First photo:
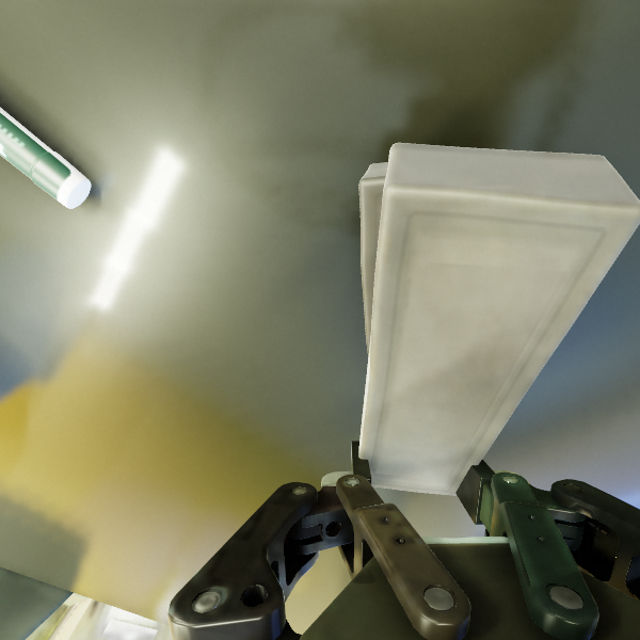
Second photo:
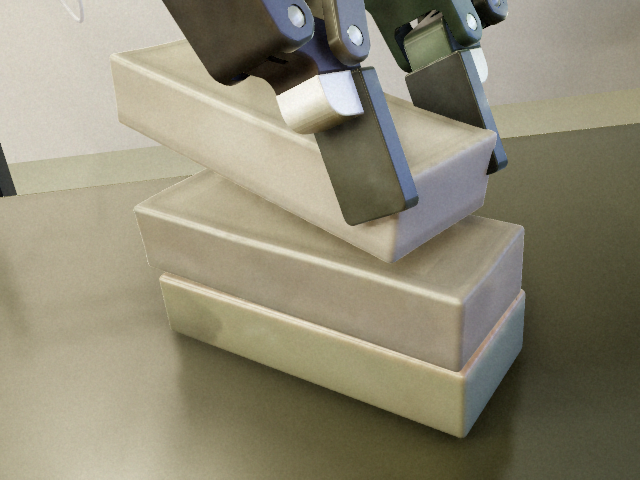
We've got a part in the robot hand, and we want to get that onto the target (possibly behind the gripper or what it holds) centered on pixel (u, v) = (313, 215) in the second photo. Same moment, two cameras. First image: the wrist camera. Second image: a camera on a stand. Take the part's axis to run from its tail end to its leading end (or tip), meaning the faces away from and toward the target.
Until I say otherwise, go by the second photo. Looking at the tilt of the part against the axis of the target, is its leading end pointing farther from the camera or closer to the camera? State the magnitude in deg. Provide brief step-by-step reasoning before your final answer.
If it were straight, the part would be seen about 67° from end-on
It's seen about 63° from end-on
Its tail end leans 67 - 63 = 4° closer to the camera, so its leading end points farther from the camera
So: 4° farther

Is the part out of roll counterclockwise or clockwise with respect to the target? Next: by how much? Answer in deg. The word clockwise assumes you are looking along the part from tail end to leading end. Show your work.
Across its leading end, its midline runs from [169, 107] to [441, 235]
Matched to the target, that would run from [151, 113] to [456, 223]
So it's rolled about 8° clockwise
So: 8° clockwise

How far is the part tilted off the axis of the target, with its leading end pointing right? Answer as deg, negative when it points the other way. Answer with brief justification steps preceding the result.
Leading end at [285, 162]
10 mm back along its center line: [286, 135]
If it were straight, that would be at [282, 134]
The difference has a component of 3.9 px right
At about 3.0 px/mm, that's 3.9 / 3.0 = 1.3 mm
Its tail end leans asin(1.3 / 10) = 7° that way, so its leading end points left
So: -7

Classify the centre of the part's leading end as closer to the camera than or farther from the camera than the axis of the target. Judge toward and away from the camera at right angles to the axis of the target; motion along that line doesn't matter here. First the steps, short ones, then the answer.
The second photo: leading end at [285, 162], target at [313, 215]
The first photo: leading end at [433, 353], target at [423, 354]
Let g be the gap along the axis, d the offset away from the second photo's camera, and s the offset to the right in the second photo
s ≈ -7.1 mm
In the second photo it looks 19.0 mm out along the axis: 0.89 g + 0.46 d + 0.01 s = 19.0
In the first photo it looks 3.8 mm across the axis (right is positive): 0.81 d + 0.58 s = 3.8
Solving: g = 16.4 mm, d = 9.8 mm
So: Farther

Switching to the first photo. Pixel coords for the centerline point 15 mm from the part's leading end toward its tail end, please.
[435, 384]

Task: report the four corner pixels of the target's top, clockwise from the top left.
[353, 180], [523, 165], [463, 454], [372, 448]

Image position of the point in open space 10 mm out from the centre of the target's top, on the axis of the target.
[423, 368]

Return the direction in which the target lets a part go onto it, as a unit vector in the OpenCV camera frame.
[0.16, -0.70, 0.70]

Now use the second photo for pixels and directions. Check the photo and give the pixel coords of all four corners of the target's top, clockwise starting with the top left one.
[128, 208], [217, 158], [526, 223], [459, 302]

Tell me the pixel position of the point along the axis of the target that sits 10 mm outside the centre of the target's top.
[310, 189]

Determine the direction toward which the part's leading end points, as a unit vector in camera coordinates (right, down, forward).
[-0.05, 0.84, 0.54]

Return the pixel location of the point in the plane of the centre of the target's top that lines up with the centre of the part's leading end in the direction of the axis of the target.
[291, 204]

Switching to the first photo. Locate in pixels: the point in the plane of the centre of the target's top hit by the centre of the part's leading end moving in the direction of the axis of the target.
[433, 330]
